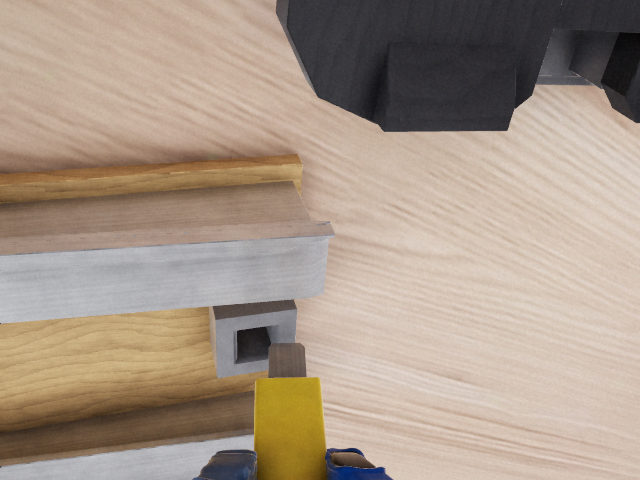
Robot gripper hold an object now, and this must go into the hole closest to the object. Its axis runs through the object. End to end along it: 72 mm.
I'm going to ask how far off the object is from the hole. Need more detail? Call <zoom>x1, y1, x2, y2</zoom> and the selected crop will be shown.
<zoom>160, 230, 410, 480</zoom>
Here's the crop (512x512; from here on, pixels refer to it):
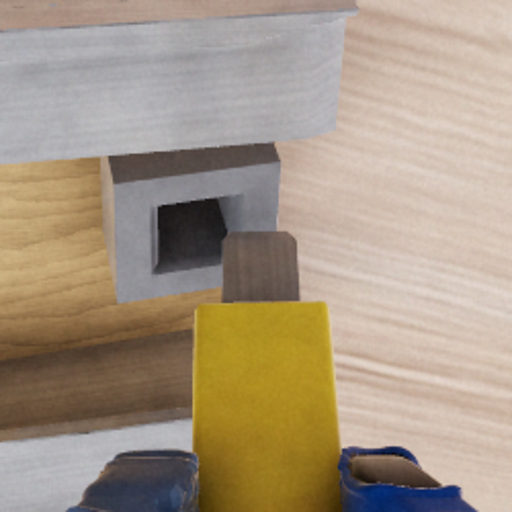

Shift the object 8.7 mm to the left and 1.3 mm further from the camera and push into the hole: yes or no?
No. Tilt the object's back end 11.8 degrees to the right, pivoting on its leading end. Then make that move, and push it straight in.

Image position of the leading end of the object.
(258, 251)

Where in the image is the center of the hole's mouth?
(198, 234)

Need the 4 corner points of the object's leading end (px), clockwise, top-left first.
(225, 228), (291, 227), (289, 273), (225, 274)

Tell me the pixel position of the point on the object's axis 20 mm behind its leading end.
(261, 348)

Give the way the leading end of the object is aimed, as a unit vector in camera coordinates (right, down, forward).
[-0.07, -0.59, 0.80]

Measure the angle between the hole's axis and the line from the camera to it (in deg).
45.8 degrees

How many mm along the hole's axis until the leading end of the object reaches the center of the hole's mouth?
9.1 mm

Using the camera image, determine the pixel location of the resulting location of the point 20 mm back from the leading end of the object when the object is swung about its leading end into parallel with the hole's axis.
(288, 344)

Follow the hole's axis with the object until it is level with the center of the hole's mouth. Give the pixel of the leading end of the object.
(245, 213)
